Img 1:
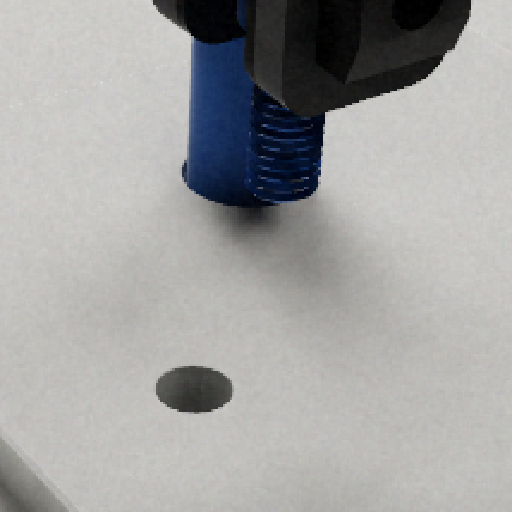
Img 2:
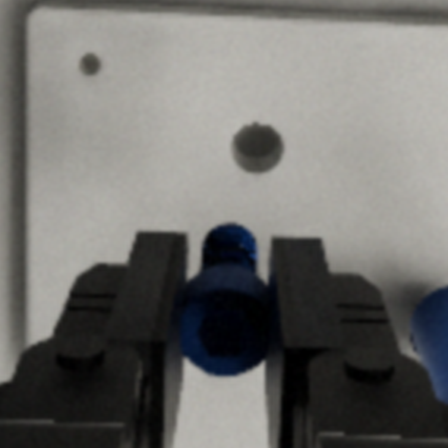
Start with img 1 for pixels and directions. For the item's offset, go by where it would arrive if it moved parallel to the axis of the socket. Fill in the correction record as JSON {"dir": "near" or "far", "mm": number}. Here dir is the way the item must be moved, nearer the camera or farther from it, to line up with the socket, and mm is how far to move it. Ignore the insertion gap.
{"dir": "near", "mm": 1.1}
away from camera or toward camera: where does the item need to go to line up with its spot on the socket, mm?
toward camera, 1.1 mm
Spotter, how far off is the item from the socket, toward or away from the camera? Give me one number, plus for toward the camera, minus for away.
-1.1 mm
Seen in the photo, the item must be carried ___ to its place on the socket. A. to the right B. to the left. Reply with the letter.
B
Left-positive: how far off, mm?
-8.6 mm
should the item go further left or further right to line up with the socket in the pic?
further left
